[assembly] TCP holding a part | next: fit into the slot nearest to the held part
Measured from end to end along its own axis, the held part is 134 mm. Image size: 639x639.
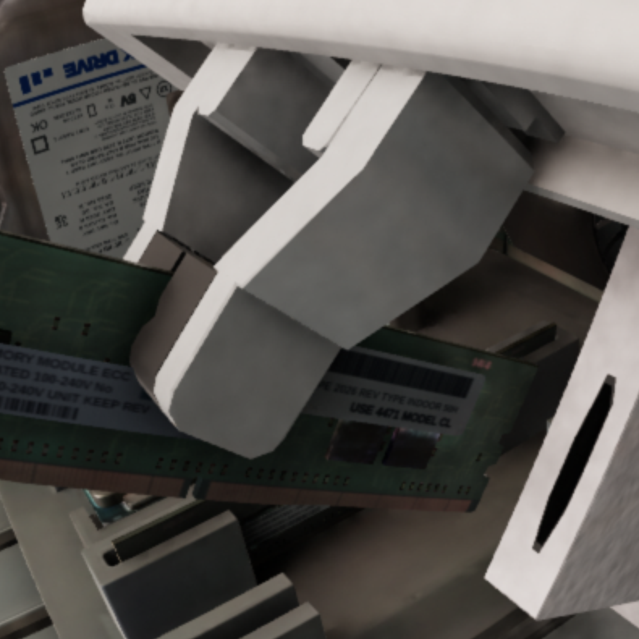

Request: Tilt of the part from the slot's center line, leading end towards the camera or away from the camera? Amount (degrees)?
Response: Away, 1°
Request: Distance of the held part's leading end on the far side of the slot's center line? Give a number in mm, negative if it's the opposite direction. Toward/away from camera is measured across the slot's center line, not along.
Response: 15.8
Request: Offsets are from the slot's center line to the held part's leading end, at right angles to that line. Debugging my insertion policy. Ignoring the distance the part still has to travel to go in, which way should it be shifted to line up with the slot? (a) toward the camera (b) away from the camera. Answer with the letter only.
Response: a
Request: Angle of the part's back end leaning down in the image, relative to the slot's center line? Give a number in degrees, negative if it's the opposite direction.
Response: -2
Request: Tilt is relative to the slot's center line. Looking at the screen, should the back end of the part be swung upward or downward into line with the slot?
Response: downward
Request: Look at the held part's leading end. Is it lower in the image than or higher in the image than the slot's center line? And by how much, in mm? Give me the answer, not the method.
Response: Higher, 4.1 mm
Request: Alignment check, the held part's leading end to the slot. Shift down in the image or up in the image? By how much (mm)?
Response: Down, 4.1 mm
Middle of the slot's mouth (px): (573, 466)
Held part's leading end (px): (504, 439)
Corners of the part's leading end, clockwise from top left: (533, 362), (539, 365), (474, 512), (469, 509)
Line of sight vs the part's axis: 39°
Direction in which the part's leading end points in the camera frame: [0.75, 0.17, 0.64]
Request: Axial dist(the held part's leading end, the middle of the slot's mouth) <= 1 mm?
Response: Yes
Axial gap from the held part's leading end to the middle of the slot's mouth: 1.0 mm
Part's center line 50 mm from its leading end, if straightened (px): (283, 418)
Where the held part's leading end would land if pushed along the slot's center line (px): (507, 439)
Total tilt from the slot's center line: 2°
